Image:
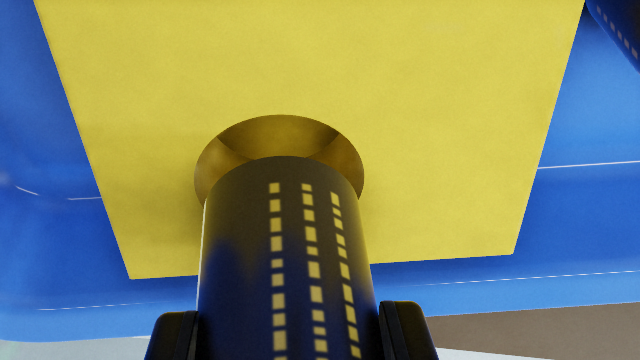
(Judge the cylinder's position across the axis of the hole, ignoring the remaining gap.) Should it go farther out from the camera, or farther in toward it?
Farther in toward the camera, 3 mm.
